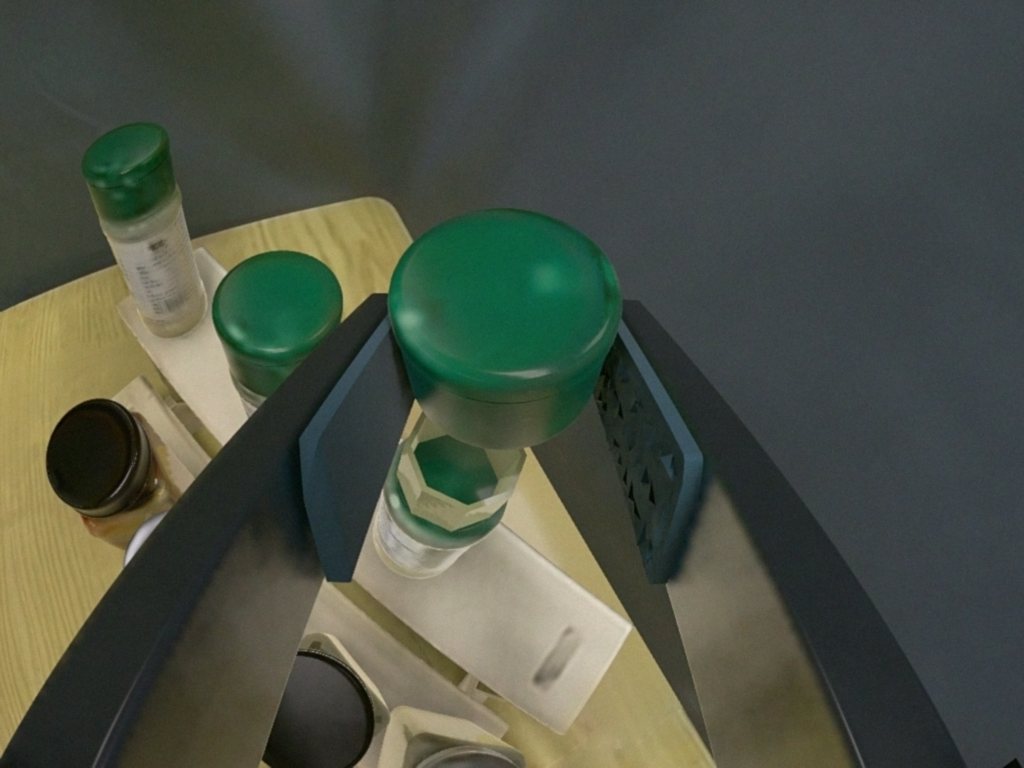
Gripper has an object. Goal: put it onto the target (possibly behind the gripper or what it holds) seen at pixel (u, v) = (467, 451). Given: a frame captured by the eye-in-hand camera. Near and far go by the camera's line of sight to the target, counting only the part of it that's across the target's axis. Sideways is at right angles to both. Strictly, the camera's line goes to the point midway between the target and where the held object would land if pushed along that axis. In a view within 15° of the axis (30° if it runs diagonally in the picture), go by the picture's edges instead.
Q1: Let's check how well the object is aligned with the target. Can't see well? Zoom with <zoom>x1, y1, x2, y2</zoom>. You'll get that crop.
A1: <zoom>320, 210, 660, 550</zoom>
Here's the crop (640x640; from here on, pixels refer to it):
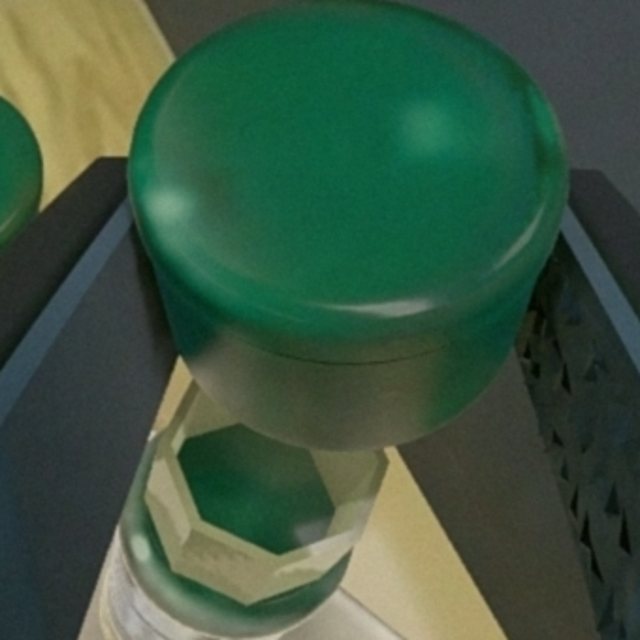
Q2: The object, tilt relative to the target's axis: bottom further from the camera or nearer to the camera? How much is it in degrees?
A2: further, 7°
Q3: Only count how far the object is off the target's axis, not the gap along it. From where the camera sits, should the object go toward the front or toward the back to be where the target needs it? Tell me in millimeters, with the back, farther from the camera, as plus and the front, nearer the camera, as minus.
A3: -4.8 mm
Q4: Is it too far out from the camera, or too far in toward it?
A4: Too far out from the camera, 4.8 mm.
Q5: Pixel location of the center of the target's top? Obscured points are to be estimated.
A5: [277, 453]
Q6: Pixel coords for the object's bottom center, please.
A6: [344, 289]
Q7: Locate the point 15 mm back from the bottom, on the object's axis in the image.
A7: [347, 195]
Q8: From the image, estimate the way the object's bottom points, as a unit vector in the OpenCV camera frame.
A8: [-0.03, 0.49, 0.87]
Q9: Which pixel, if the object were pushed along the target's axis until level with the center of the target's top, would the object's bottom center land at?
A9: [277, 414]
